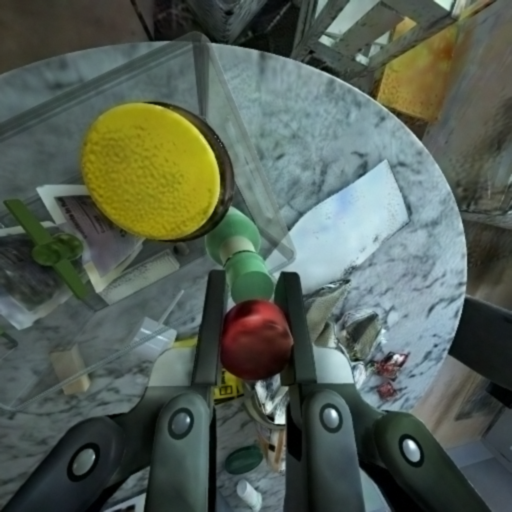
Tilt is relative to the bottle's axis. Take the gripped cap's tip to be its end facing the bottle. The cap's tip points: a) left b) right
b

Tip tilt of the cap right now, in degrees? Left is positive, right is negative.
-10°

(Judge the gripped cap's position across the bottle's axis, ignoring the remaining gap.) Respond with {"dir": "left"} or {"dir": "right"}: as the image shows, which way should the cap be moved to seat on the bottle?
{"dir": "right"}

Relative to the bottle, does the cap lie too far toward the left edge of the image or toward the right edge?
It lies too far toward the left edge.

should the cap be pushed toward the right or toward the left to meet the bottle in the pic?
toward the right
